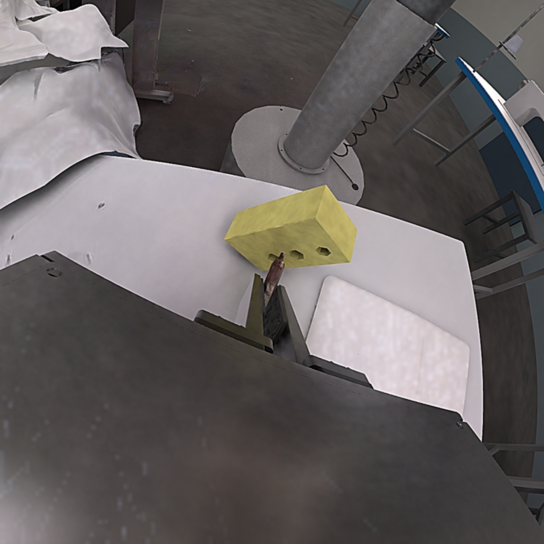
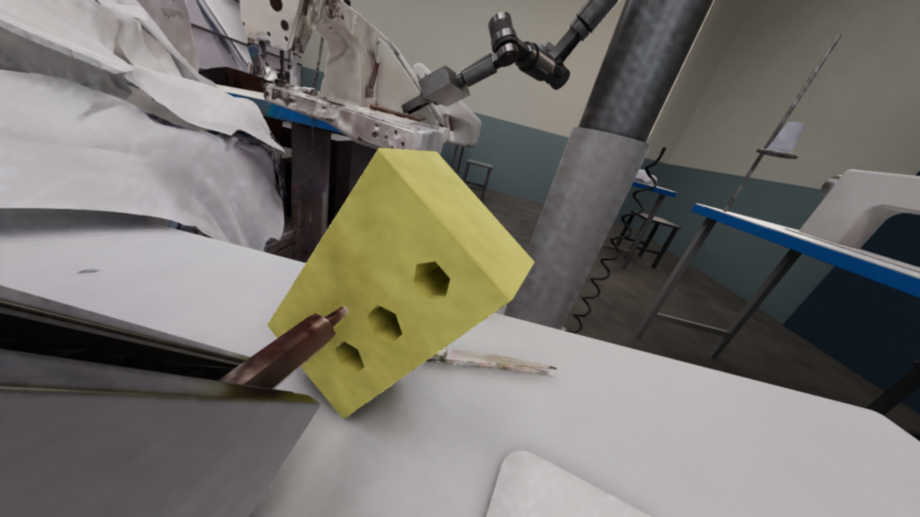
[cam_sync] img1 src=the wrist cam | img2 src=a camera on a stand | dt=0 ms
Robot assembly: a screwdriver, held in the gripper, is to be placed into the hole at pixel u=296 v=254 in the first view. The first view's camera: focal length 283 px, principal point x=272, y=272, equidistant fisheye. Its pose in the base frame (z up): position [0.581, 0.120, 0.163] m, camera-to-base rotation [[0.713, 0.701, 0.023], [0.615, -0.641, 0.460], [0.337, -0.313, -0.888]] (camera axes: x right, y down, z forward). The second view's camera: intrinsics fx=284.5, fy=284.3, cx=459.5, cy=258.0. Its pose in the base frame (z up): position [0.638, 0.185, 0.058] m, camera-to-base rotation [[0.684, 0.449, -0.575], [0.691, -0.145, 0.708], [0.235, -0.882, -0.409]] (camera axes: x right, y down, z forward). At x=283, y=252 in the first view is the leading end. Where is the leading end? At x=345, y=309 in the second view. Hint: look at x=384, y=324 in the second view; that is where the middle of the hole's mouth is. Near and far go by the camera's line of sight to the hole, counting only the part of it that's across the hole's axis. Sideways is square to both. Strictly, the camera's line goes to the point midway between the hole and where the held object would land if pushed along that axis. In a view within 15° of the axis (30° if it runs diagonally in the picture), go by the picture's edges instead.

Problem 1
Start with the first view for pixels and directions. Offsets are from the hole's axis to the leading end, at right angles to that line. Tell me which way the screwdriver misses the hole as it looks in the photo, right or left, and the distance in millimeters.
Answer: Left, 8.5 millimeters

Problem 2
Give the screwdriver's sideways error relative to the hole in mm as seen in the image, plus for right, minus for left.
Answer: -8.5 mm

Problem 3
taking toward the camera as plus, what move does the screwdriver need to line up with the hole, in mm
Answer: -4.6 mm

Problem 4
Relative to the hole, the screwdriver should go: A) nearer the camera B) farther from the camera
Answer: B

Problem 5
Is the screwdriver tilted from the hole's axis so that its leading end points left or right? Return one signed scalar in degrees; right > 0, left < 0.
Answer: 1

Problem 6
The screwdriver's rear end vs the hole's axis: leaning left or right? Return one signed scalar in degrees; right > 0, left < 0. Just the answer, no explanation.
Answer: -1

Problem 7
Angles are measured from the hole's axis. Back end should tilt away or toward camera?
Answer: toward

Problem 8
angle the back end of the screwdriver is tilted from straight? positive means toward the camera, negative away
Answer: -9°
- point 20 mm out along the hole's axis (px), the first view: x=287, y=281
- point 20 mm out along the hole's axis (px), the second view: x=321, y=373
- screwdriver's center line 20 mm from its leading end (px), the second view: x=271, y=366
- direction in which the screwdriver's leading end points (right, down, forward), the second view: [0.43, -0.43, 0.79]
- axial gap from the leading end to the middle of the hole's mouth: 4.4 mm
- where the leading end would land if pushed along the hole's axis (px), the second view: x=357, y=302
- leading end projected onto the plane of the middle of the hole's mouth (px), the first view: x=285, y=247

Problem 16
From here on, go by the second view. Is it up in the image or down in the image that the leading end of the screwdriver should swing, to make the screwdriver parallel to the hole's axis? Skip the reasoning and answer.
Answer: down

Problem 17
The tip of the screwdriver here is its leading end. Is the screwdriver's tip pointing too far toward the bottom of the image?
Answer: No
